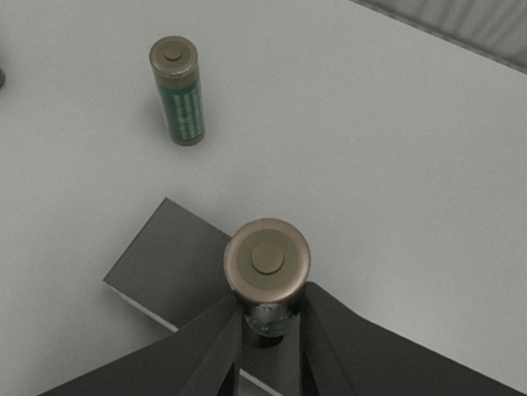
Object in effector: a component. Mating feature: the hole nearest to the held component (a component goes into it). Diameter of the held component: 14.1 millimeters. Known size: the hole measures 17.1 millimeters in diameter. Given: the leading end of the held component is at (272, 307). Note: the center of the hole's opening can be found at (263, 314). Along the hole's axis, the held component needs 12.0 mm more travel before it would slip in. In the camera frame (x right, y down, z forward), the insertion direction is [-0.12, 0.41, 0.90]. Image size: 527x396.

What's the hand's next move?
Swing the component's tail end 5° right, pivoting on its bottom. Move the component 1.8 mm left. Then guide it straight in.
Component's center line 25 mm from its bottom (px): (270, 287)
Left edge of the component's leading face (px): (243, 307)
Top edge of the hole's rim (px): (264, 282)
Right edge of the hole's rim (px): (294, 315)
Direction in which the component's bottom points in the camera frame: [-0.04, 0.42, 0.91]
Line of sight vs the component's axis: 9°
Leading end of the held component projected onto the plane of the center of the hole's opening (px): (269, 314)
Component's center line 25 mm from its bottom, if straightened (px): (280, 288)
